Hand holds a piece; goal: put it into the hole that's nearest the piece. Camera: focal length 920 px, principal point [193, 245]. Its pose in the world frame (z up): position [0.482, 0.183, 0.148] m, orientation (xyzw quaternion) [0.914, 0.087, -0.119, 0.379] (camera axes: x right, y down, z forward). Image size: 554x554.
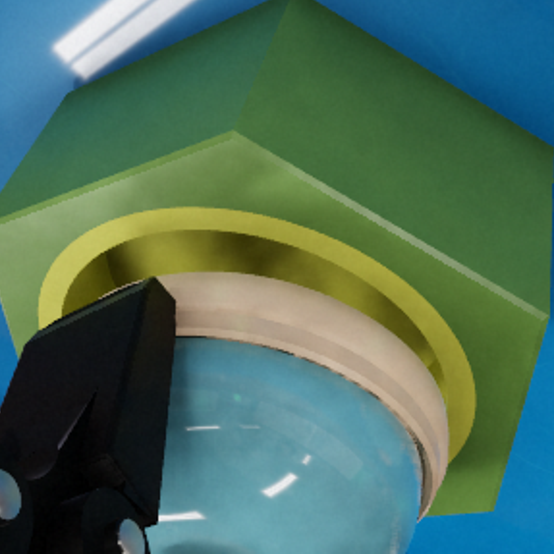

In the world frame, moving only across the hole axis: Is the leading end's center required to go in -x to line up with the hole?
yes

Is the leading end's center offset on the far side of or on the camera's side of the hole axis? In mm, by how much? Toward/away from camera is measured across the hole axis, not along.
camera's side, 4.0 mm

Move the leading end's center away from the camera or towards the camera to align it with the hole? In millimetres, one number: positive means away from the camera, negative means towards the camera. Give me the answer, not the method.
+4.0

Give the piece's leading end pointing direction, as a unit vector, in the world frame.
[-0.07, 0.00, -1.00]

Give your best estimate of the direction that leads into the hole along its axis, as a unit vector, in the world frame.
[0.00, 0.00, -1.00]

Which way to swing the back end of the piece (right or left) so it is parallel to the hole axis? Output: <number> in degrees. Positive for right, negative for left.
-4

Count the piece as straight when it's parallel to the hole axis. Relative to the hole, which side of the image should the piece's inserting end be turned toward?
Right
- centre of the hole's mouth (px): [244, 377]
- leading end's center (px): [247, 403]
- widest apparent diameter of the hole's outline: 397 px
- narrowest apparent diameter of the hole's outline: 242 px
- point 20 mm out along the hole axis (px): [215, 469]
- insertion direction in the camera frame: [0.28, -0.67, 0.68]
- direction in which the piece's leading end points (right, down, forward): [0.22, -0.69, 0.69]
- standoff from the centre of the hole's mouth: 8.2 mm
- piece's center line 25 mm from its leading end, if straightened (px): [207, 532]
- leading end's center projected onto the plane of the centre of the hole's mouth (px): [258, 367]
